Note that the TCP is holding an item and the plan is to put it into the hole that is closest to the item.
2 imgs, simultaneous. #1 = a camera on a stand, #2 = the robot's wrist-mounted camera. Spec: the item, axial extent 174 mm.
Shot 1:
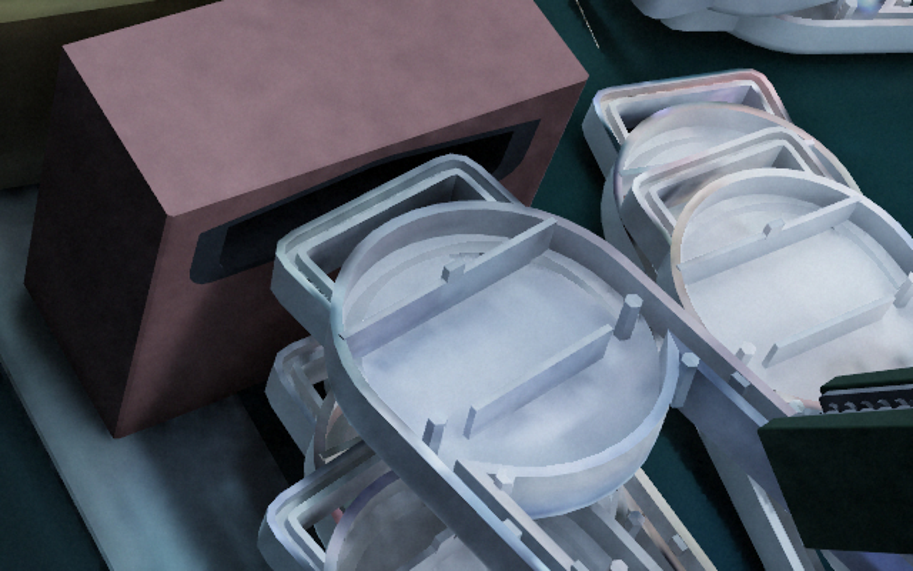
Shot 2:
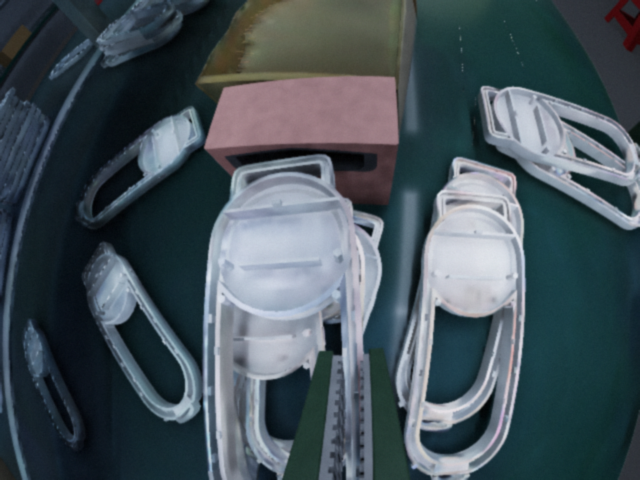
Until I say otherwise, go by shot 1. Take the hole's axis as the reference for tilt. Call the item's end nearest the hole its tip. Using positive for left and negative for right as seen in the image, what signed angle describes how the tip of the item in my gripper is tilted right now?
11°
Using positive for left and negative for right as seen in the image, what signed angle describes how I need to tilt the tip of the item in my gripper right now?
-11°
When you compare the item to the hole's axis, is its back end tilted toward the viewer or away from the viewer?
Toward
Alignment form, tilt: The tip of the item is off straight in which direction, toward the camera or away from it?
The tip is off straight by 2° away from the camera.
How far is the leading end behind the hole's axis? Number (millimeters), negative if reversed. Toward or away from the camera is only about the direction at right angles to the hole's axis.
-6.2
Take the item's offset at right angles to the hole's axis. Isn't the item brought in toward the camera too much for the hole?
Yes
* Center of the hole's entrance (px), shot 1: (370, 195)
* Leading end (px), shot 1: (360, 213)
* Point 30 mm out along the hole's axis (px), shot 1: (450, 315)
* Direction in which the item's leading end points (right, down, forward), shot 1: [-0.66, -0.63, 0.42]
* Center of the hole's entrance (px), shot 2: (298, 160)
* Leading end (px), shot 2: (283, 165)
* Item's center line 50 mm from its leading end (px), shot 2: (280, 265)
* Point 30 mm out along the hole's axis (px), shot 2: (290, 217)
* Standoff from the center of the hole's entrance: 5.0 mm
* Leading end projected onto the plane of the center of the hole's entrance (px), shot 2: (284, 156)
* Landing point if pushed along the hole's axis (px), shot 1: (347, 193)
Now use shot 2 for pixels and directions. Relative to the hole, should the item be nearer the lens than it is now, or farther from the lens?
Farther
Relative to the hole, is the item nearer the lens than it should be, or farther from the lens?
Nearer
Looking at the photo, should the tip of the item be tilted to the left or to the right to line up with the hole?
To the right.
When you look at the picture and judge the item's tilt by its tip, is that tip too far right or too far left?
The tip is too far left.
